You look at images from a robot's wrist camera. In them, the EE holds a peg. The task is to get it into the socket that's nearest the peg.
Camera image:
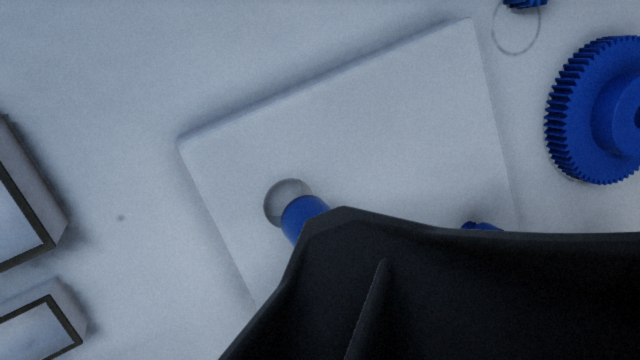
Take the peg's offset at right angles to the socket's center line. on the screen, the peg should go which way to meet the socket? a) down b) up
b
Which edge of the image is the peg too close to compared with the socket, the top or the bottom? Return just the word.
bottom
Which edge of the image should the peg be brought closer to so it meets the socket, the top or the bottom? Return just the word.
top
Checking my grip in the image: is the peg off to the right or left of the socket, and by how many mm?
Right, 2.5 mm
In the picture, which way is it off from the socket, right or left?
right
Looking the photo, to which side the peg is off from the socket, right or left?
Right
